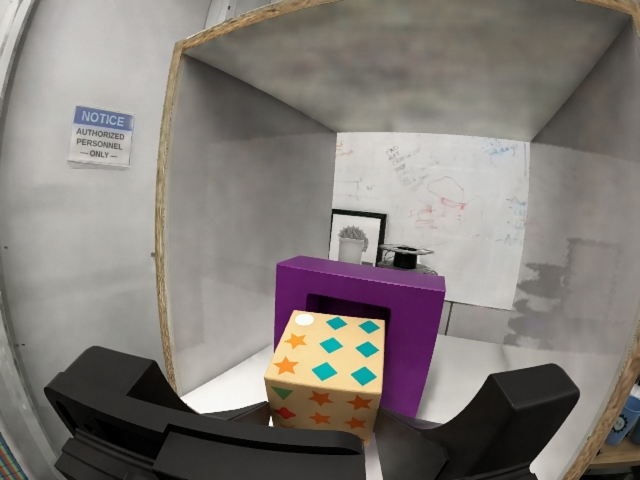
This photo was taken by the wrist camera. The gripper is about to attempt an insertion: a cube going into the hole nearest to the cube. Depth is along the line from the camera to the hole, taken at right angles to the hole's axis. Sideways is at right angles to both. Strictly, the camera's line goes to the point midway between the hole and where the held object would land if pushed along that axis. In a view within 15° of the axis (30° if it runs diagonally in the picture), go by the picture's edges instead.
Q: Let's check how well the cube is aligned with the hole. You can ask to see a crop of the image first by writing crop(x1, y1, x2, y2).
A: crop(270, 270, 480, 480)
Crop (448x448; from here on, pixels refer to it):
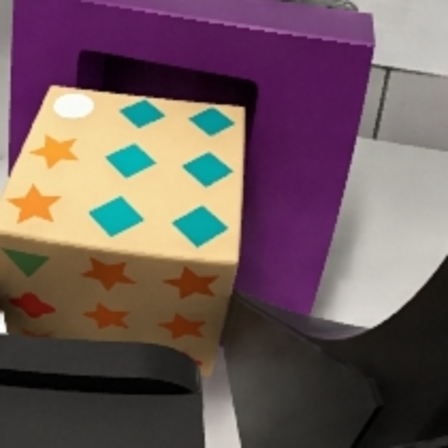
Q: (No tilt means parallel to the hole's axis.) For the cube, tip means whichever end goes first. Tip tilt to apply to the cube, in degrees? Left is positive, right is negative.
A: -18°
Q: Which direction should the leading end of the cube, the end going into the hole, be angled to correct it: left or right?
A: right
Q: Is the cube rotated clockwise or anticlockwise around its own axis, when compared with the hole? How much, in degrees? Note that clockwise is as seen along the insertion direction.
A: Clockwise, 1 degree
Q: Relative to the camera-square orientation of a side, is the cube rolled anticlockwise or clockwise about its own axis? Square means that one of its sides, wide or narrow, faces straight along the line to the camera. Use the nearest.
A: Anticlockwise
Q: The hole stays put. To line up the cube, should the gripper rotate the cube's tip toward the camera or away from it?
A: Rotate the tip 9° away from the camera.
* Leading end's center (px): (143, 165)
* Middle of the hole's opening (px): (156, 149)
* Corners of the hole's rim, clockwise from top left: (78, 47), (260, 81), (231, 244), (68, 203)
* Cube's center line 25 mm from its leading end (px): (130, 223)
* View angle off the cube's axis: 44 degrees
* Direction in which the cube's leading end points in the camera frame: [0.19, -0.38, 0.90]
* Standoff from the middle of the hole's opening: 13.3 mm
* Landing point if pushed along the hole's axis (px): (156, 148)
